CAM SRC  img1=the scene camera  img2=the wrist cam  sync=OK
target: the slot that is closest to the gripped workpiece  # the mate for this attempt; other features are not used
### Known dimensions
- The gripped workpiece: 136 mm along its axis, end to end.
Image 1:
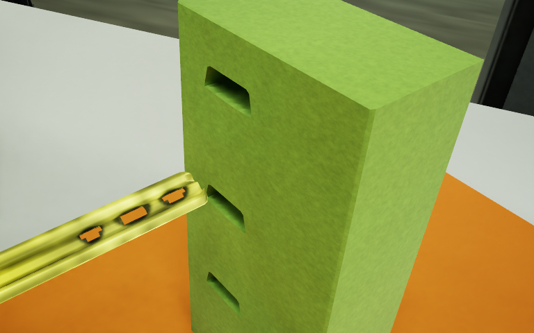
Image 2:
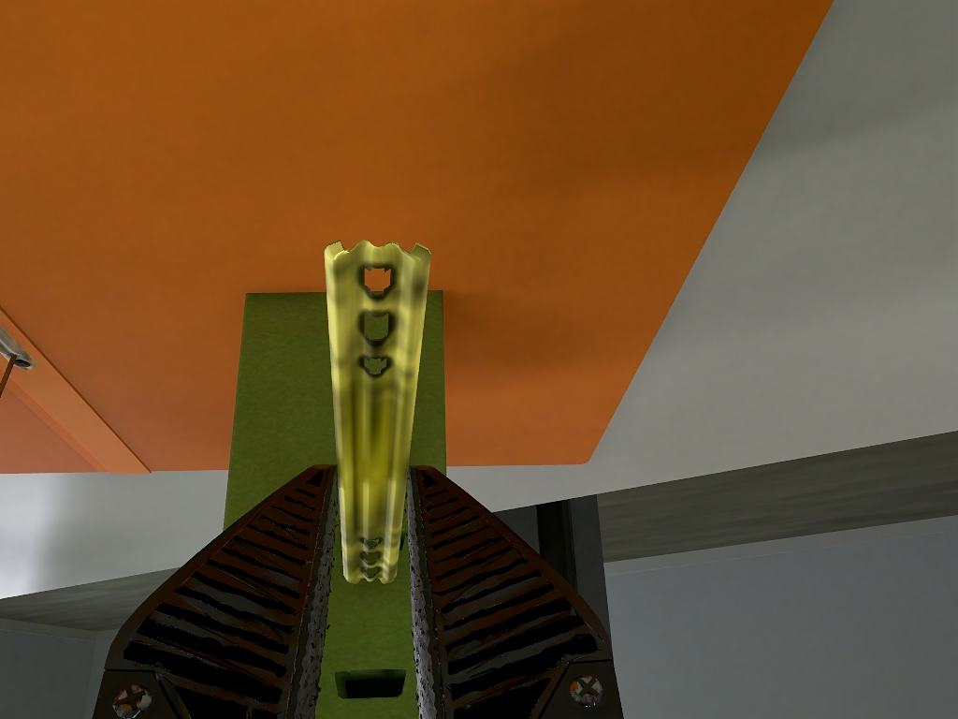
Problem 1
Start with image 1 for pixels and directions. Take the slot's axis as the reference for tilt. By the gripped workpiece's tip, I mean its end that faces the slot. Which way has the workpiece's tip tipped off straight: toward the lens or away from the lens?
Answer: Toward the lens, by 8°.
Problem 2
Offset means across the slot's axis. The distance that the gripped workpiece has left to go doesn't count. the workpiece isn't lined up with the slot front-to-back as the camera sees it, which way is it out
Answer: forward, toward the camera
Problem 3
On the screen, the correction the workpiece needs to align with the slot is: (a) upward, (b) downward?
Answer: (b) downward
